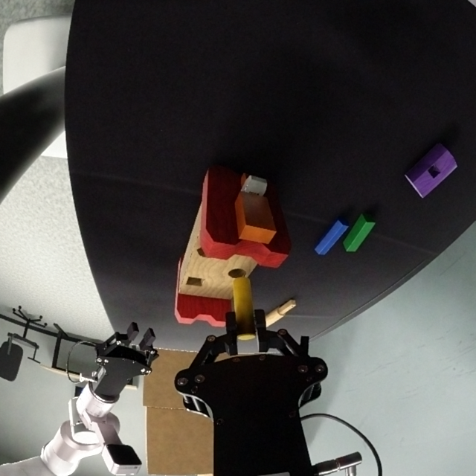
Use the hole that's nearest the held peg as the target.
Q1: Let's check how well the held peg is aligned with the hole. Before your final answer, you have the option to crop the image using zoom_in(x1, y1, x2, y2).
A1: zoom_in(180, 250, 280, 350)
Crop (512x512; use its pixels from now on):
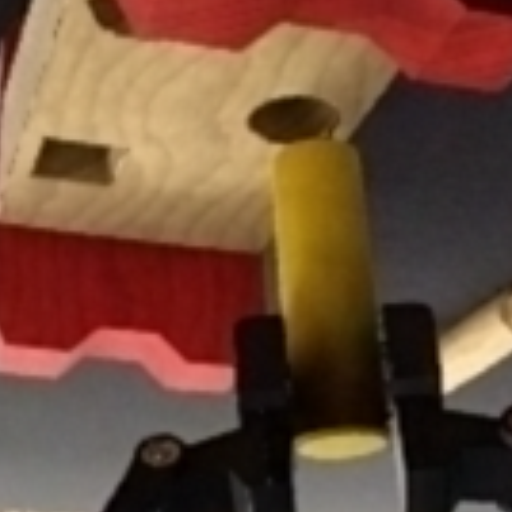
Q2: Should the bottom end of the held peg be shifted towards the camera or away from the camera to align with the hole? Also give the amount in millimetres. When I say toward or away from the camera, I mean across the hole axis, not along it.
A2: 3 mm towards
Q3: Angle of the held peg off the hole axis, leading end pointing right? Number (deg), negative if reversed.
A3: 0
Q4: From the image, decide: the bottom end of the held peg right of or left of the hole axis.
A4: right
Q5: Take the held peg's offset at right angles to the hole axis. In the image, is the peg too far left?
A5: No
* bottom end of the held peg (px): (314, 156)
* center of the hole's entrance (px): (293, 120)
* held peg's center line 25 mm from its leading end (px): (327, 283)
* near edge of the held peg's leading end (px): (313, 134)
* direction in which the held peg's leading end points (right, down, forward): [-0.07, -0.76, 0.64]
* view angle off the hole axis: 58 deg
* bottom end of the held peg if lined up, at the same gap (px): (295, 149)
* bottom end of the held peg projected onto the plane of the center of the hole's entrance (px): (312, 128)
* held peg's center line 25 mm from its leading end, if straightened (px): (325, 282)
